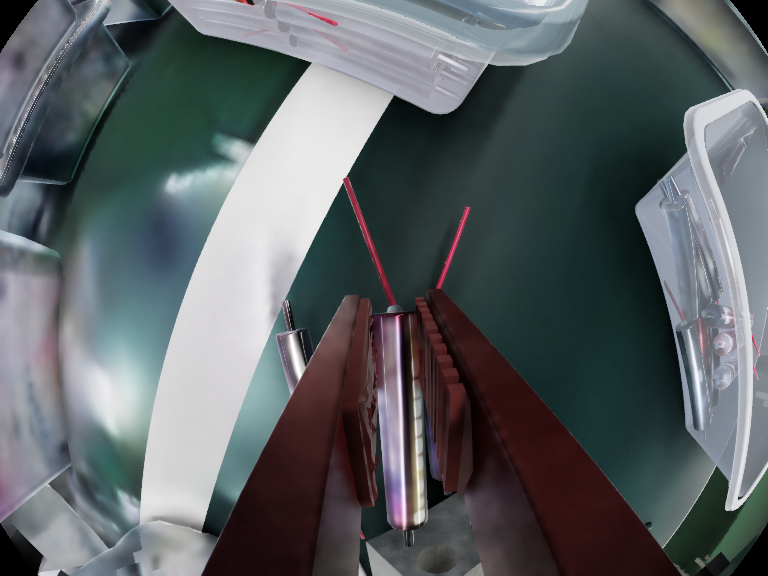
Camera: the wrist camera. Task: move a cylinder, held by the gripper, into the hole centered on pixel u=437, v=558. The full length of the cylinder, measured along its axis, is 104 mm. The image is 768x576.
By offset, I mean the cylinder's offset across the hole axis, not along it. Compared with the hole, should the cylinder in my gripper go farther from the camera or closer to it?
It should go closer to the camera.
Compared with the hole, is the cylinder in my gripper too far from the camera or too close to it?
It's too far from the camera.
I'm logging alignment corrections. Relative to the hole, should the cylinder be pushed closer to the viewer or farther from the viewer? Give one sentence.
It should be pushed closer to the viewer.
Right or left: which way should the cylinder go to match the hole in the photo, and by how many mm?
Right, 8 mm
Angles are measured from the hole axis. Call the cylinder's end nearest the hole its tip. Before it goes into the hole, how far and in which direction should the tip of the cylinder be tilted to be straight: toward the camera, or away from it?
4° away from the camera
